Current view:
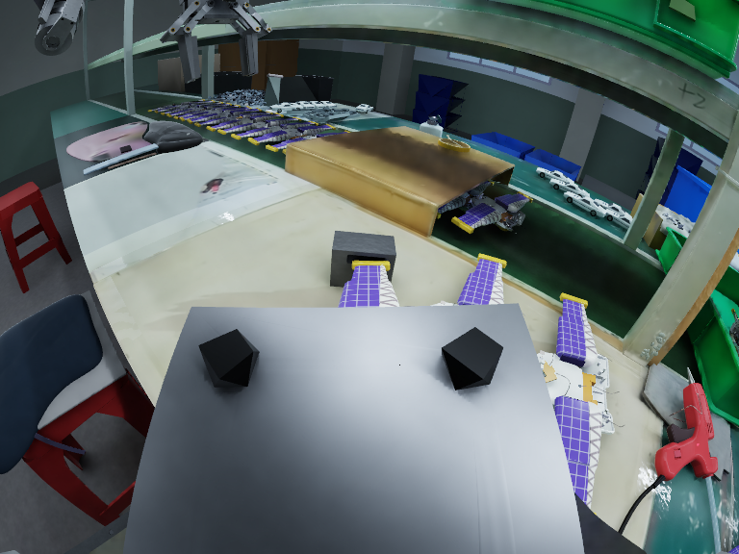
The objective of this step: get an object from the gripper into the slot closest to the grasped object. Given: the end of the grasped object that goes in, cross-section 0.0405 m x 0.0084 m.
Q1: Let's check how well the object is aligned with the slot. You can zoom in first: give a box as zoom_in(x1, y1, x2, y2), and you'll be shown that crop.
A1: zoom_in(280, 240, 420, 380)
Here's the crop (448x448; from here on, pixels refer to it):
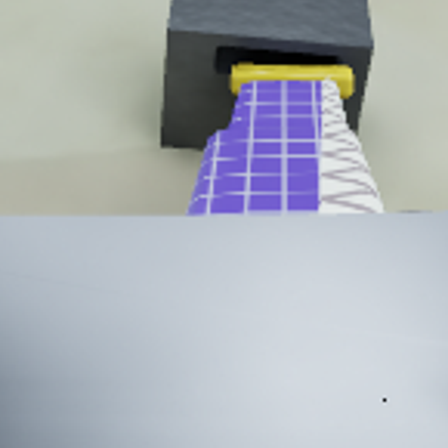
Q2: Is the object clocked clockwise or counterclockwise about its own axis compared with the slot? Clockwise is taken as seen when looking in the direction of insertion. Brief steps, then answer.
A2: Across its leading end, its midline runs from x=232, y=73 to x=351, y=76
Matched to the slot, that would run from x=232, y=68 to x=350, y=81
So it's rolled about 5° counterclockwise
Final answer: Counterclockwise
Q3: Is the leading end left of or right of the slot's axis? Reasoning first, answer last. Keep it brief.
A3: Leading end at x=291, y=75, slot at x=278, y=64
Gap along the axis ≈ 4.3 mm
Pushed straight in, it lands at x=291, y=67
Its miss has a component of 13.5 px right
Scale that way ≈ 2.93 px/mm
Offset = 13.5 / 2.93 = 4.6 mm
Final answer: Right
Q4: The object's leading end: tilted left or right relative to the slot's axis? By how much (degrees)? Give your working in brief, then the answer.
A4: Leading end at x=291, y=75
50 mm back along its center line: x=293, y=138
If it were straight, that would be at x=293, y=171
The difference has a component of 0.6 px left
At about 3.35 px/mm, that's 0.6 / 3.35 = 0.2 mm
Its rear end leans asin(0.2 / 50) = 0° that way
Final answer: 0°
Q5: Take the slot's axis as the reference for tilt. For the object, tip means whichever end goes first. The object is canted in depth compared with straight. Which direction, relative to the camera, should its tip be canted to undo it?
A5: Toward the camera
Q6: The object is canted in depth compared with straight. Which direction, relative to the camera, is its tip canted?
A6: Away from the camera
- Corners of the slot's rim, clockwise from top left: x=215, y=44, x=343, y=56, x=339, y=84, x=213, y=72
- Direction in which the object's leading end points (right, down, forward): [0.00, -0.41, 0.91]
